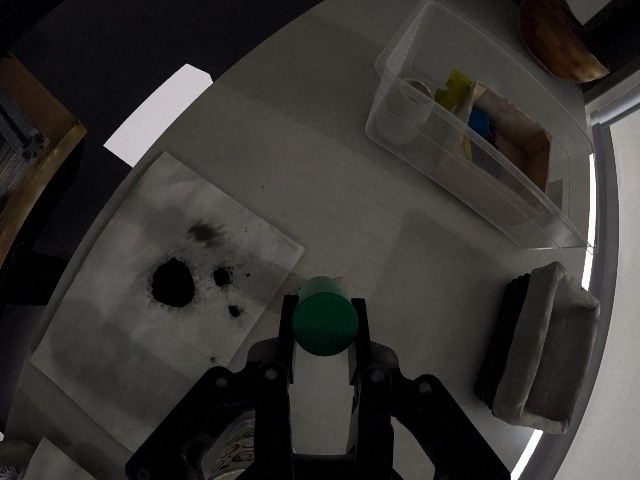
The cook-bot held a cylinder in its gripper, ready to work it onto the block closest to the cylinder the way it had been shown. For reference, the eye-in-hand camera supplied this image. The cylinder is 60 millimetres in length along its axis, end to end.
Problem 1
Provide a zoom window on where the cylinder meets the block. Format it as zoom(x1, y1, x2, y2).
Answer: zoom(250, 240, 410, 400)
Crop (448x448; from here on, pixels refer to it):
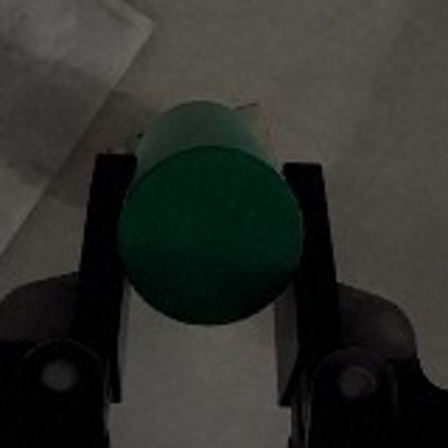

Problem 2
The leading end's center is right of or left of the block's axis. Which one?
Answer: left

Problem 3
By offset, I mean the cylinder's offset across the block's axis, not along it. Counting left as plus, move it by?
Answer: -5 mm

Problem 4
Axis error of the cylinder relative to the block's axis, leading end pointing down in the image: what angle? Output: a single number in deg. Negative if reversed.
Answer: -12

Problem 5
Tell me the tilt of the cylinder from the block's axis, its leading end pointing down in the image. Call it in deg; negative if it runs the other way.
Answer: -12

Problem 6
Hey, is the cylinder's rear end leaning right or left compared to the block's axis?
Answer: left

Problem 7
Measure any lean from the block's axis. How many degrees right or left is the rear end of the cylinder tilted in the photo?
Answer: 10° left.

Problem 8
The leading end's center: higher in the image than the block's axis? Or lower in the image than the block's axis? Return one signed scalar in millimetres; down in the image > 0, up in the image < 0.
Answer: -3
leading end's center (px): (199, 164)
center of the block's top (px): (216, 179)
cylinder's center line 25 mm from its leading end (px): (203, 191)
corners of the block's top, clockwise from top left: (137, 132), (260, 100), (293, 222), (170, 259)
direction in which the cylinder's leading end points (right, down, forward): [-0.03, -0.01, 1.00]
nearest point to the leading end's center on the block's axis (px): (222, 179)
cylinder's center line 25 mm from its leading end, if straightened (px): (226, 163)
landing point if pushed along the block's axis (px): (194, 164)
